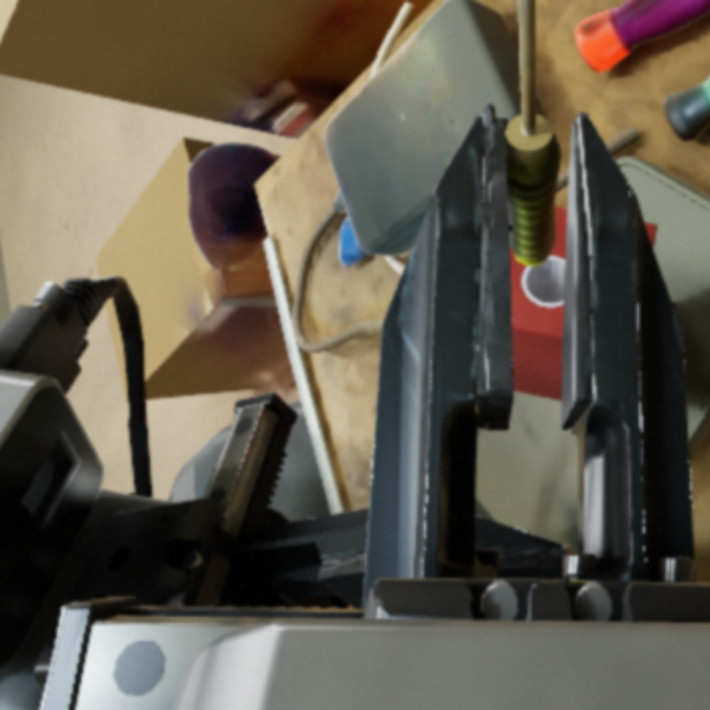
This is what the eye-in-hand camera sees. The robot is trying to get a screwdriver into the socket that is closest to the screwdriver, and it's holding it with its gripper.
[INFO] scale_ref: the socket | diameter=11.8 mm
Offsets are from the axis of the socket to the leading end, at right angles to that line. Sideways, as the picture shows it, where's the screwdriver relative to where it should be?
Too far left
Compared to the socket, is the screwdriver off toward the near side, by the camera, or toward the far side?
Toward the near side, 1 mm.
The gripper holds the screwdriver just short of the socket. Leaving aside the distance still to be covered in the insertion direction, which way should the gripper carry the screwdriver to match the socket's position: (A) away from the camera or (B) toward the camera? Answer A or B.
A
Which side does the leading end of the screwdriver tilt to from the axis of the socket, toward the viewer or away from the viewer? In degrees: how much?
0 deg
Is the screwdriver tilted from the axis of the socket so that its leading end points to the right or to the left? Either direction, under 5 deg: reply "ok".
ok
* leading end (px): [532, 250]
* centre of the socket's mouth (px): [550, 281]
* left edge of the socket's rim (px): [525, 280]
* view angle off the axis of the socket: 28 deg
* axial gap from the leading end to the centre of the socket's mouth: 16 mm
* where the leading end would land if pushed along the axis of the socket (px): [532, 284]
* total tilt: 1 deg
